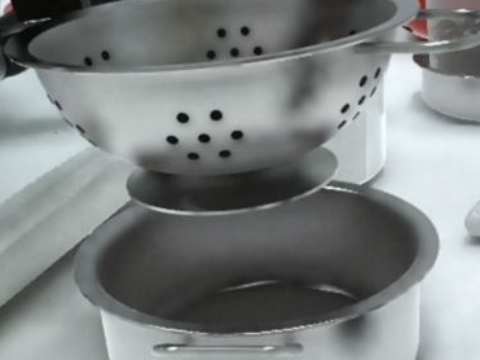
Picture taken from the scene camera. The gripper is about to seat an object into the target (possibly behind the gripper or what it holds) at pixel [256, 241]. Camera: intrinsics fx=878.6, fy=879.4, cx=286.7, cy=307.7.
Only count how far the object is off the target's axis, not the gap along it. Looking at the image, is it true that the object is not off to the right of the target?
Yes
